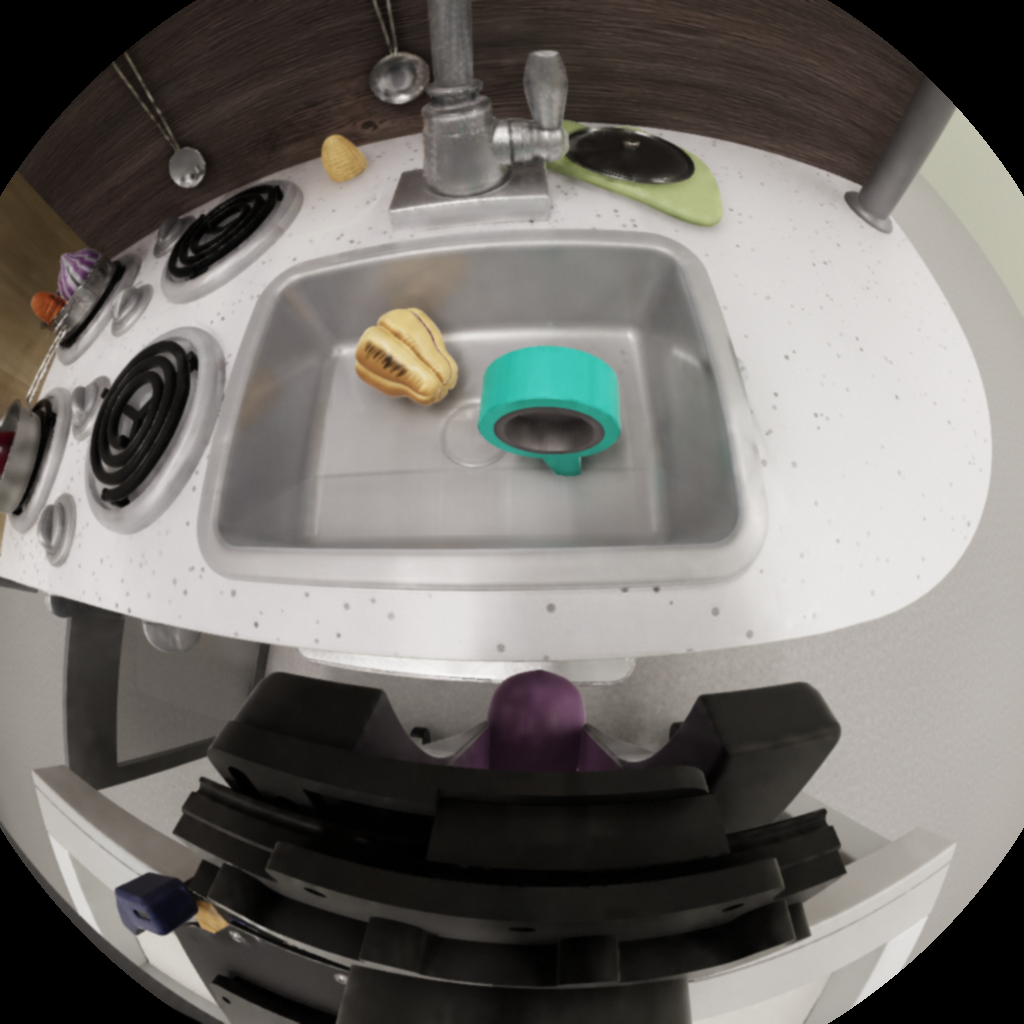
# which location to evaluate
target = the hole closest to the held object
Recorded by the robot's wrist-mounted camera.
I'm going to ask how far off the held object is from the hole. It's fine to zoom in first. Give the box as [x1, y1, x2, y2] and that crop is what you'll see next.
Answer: [260, 340, 750, 830]
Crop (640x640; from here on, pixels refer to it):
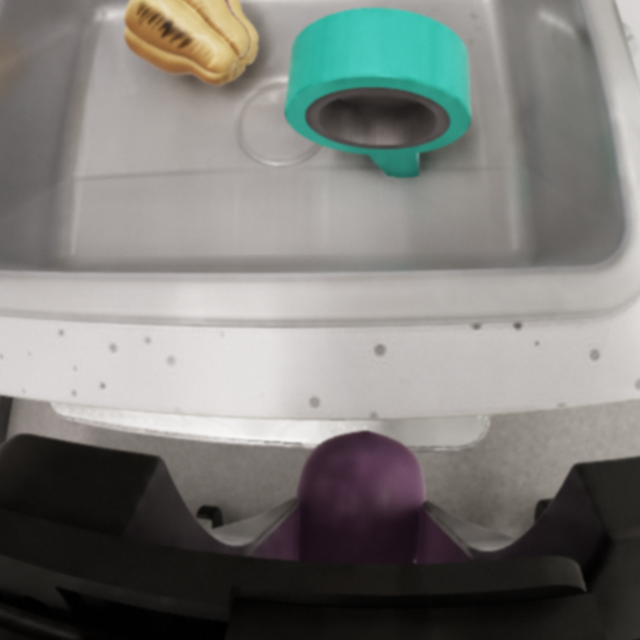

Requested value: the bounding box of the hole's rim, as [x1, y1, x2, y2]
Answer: [317, 93, 437, 145]

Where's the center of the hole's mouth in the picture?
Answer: [377, 121]

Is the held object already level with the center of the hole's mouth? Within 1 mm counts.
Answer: no

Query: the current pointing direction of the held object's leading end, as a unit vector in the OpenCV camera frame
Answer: [0.08, -0.96, 0.27]

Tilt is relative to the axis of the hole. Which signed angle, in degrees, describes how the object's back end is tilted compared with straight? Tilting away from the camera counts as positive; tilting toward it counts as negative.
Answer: -1.6°

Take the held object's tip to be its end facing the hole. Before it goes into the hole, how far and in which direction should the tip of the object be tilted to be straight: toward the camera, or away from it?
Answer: 1.6° toward the camera

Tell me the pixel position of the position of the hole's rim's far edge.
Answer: [376, 144]

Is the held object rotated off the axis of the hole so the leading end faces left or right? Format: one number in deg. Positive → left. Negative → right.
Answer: -0.6

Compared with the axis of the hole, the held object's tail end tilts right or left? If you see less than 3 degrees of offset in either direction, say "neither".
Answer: neither

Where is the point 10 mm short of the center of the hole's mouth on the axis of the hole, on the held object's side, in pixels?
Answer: [376, 150]

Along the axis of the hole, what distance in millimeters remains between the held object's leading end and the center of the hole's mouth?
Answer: 96.4 mm

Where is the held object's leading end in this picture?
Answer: [366, 430]

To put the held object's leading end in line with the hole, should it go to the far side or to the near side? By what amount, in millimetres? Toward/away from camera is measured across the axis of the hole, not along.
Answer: 2.1 mm to the far side

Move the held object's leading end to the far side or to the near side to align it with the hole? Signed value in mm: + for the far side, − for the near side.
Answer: 2.1

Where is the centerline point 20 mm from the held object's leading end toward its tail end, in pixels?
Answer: [360, 496]

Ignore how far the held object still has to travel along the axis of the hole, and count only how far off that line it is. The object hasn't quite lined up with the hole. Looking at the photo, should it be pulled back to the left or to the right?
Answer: It should be pulled back to the left.

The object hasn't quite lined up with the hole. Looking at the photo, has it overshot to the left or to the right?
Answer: It has overshot to the right.

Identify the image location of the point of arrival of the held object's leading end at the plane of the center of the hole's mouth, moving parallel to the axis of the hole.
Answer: [383, 119]

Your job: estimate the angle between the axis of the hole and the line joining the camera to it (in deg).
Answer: 64.9

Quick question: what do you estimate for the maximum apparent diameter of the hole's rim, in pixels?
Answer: 120

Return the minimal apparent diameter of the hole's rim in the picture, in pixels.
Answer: 51
